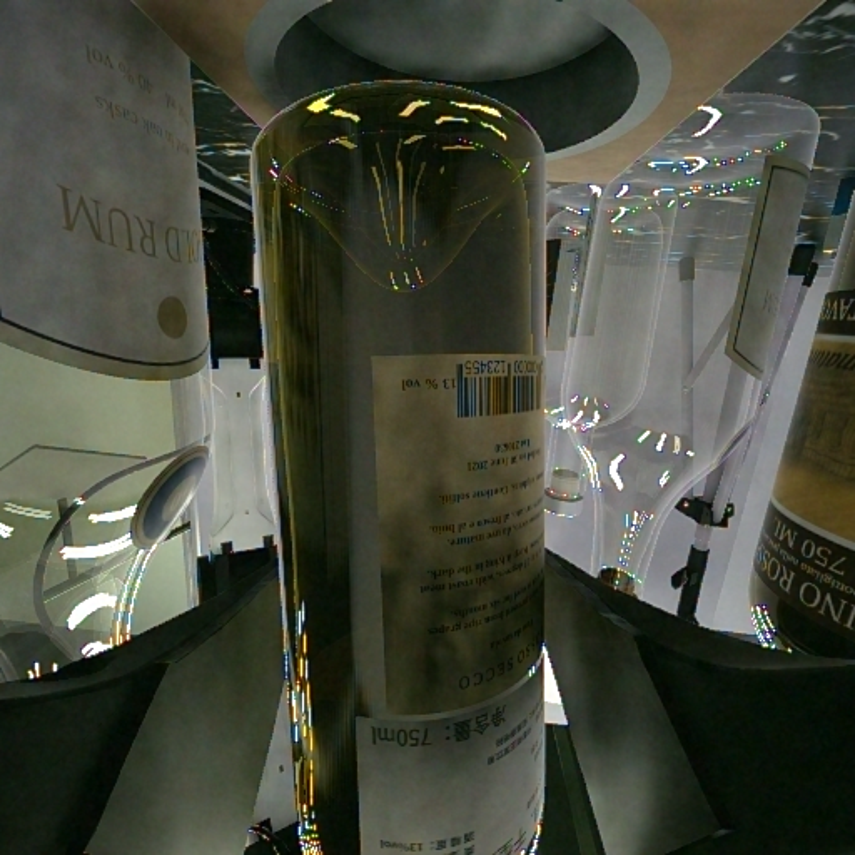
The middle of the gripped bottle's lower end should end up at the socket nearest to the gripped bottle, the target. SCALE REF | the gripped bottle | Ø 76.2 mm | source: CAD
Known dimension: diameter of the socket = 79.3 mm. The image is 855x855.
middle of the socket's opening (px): (453, 104)
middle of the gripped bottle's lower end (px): (400, 163)
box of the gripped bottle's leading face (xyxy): [257, 72, 538, 213]
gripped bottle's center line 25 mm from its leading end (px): (403, 259)
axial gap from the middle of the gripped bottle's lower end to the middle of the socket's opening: 9 mm
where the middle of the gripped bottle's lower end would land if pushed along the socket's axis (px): (401, 125)
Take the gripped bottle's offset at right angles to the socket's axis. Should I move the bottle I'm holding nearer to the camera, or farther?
I should move it nearer.
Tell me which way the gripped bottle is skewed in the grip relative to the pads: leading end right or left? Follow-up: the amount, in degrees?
0°
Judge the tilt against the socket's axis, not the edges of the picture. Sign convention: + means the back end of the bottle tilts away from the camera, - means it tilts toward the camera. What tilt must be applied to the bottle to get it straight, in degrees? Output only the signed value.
+8
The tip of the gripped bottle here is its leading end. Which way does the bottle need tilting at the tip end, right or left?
Right
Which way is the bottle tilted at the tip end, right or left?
Left
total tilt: 10°
